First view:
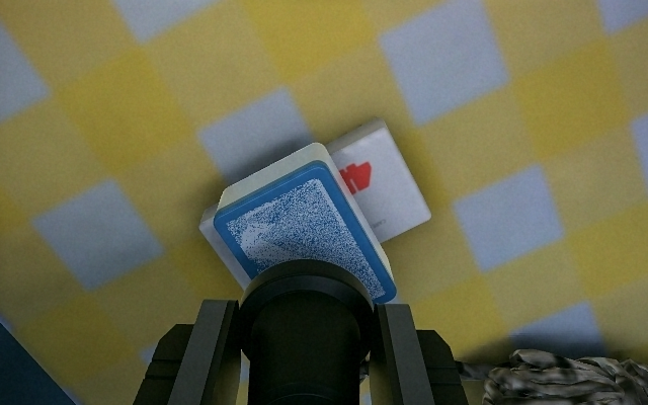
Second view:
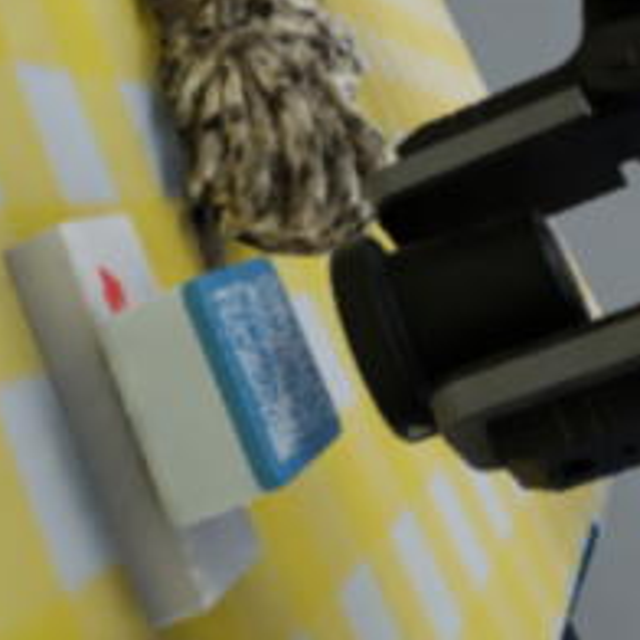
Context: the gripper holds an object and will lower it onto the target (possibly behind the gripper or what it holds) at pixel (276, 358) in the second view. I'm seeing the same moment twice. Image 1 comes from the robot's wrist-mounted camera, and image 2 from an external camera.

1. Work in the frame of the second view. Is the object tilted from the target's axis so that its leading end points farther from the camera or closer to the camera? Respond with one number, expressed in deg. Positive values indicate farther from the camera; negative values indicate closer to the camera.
-1
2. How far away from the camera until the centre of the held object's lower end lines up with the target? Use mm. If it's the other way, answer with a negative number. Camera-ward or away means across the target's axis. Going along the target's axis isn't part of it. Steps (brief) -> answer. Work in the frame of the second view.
The second view: leading end at (369, 344), target at (276, 358)
The first view: leading end at (306, 313), target at (308, 260)
Let g be the gap along the axis, d the offset away from the second view's camera, and s the offset downward in the second view
s ≈ 3.4 mm
In the second view it looks 14.3 mm out along the axis: 0.96 g + 0.28 d = 14.3
In the first view it looks 12.3 mm out along the axis: 0.51 g + 0.78 d + 0.38 s = 12.3
Solving: g = 13.3 mm, d = 5.4 mm
Answer: -5.4
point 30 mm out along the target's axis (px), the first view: (309, 336)
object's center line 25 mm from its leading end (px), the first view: (303, 395)
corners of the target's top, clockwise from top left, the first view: (206, 219), (322, 159), (401, 297), (295, 345)
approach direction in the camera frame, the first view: [-0.03, -0.41, 0.91]
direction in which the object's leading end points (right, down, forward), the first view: [-0.01, -0.45, 0.89]
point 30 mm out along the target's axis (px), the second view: (450, 284)
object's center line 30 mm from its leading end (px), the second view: (549, 277)
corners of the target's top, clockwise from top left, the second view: (196, 274), (270, 252), (347, 432), (285, 491)
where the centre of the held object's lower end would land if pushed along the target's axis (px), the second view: (294, 375)
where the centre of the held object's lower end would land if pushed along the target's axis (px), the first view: (306, 282)
